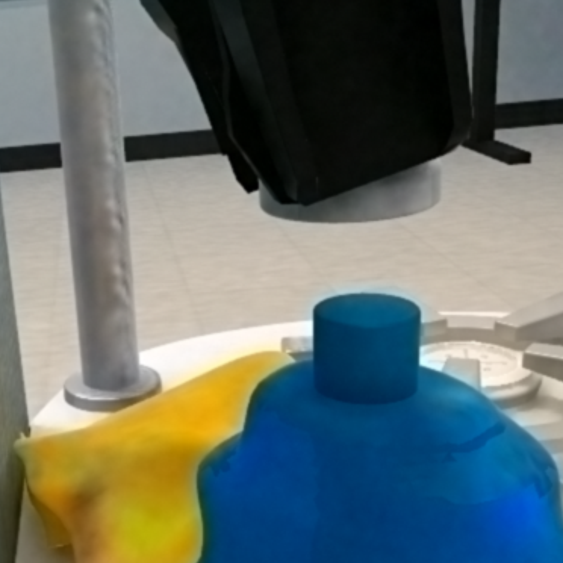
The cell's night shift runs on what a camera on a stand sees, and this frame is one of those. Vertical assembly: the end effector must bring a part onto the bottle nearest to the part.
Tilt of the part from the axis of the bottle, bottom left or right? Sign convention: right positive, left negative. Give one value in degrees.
1
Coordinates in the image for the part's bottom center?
[348, 203]
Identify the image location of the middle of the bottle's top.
[366, 307]
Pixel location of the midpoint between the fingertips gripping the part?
[334, 179]
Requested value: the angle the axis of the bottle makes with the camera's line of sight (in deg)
71°
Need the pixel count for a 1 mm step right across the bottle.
7.0
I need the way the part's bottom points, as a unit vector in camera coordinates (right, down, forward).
[0.10, 0.95, 0.31]
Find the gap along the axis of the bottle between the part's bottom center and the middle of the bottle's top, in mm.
16.0 mm
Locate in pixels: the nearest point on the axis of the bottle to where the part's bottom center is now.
[366, 201]
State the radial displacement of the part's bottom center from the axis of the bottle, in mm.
2.7 mm
